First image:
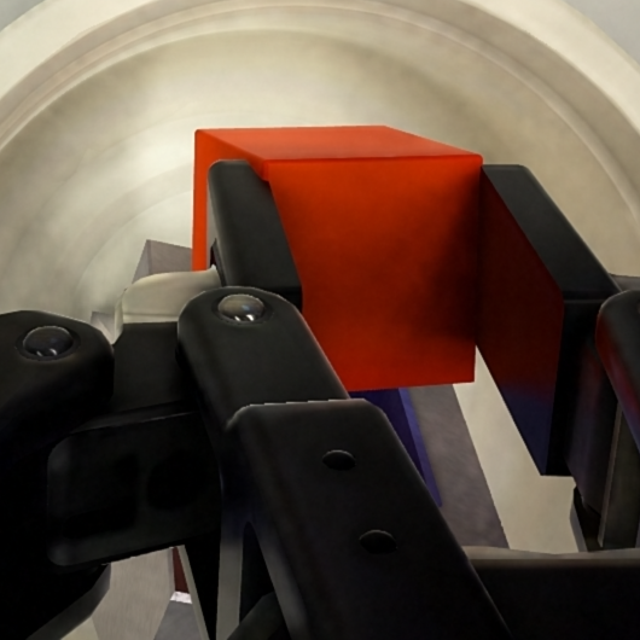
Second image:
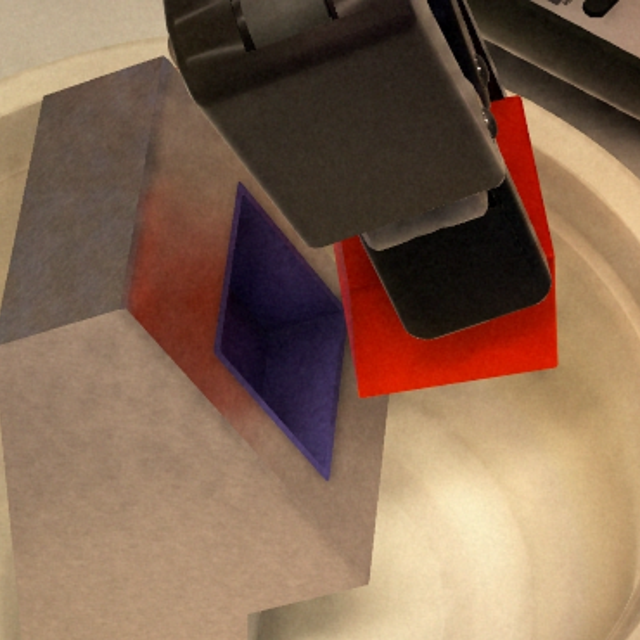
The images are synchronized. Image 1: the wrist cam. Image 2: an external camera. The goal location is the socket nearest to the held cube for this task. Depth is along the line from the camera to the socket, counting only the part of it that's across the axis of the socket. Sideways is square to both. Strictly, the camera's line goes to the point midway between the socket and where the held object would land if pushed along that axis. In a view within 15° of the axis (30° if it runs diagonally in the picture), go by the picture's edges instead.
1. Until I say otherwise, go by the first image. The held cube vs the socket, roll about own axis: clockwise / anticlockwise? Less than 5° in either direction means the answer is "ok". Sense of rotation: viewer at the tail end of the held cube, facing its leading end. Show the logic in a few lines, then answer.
Across its leading end, its midline runs from [220, 364] to [423, 351]
Matched to the socket, that would run from [216, 359] to [430, 355]
So it's rolled about 9° anticlockwise
=> Anticlockwise

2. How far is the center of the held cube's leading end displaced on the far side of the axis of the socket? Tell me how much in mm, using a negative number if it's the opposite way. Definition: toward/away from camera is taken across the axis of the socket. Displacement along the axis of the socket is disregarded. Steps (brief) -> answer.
The first image: leading end at [324, 357], socket at [309, 398]
The second image: leading end at [340, 263], socket at [283, 331]
Let g be the gap along the axis, d the offset away from the first image's camera, and s the offset to the right in the first image
s ≈ -0.4 mm
In the first image it looks 5.8 mm out along the axis: 0.79 g + 0.61 d = 5.8
In the second image it looks -7.3 mm across the axis (down is positive): 0.93 d + 0.37 s = -7.3
Solving: g = 13.3 mm, d = -7.7 mm
=> -7.7

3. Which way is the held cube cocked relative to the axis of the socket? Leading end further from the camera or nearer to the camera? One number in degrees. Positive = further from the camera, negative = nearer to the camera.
-18

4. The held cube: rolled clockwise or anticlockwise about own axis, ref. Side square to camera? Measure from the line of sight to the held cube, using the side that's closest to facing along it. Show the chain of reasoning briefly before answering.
Across its leading end, its midline runs from [220, 364] to [423, 351]
Square to the camera, that would run from [215, 352] to [435, 363]
So it's rolled about 23° anticlockwise
=> Anticlockwise
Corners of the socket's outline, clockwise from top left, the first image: [200, 309], [386, 347], [430, 498], [218, 458]
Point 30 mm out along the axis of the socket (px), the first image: [382, 234]
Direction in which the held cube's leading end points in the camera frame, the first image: [0.00, 1.00, 0.06]
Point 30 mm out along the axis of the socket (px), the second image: [461, 280]
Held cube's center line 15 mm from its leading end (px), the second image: [441, 248]
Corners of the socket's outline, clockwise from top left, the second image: [242, 192], [343, 313], [324, 470], [219, 350]
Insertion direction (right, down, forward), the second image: [-0.85, 0.25, 0.46]
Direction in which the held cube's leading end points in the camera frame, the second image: [-0.99, 0.14, 0.00]
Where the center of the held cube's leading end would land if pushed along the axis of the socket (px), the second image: [262, 286]
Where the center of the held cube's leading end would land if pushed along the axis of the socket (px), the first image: [292, 428]

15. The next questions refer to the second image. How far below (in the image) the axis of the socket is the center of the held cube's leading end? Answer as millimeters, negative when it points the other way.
-7.3

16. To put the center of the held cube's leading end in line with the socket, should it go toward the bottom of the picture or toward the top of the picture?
Down
